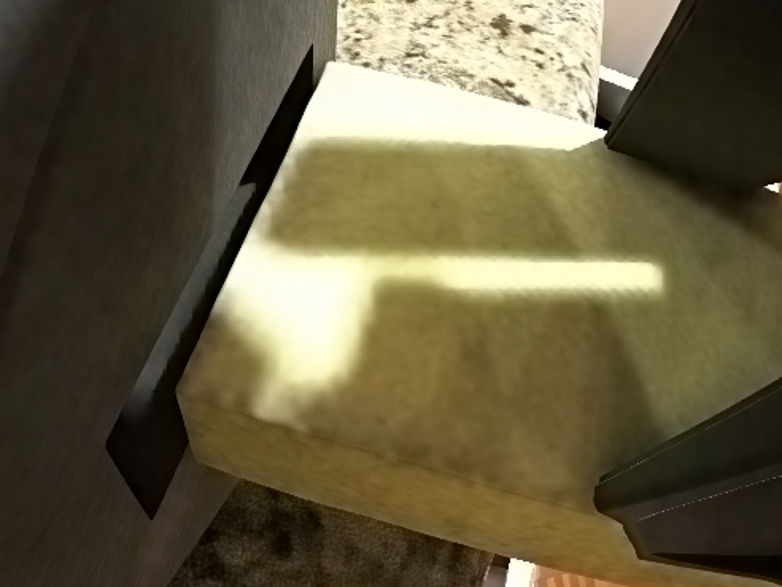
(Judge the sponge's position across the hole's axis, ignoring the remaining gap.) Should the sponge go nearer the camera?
Yes

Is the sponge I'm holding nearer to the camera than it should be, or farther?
It's farther than it should be.

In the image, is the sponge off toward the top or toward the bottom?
Top

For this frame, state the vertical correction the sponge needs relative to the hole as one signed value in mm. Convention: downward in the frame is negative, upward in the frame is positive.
-4 mm
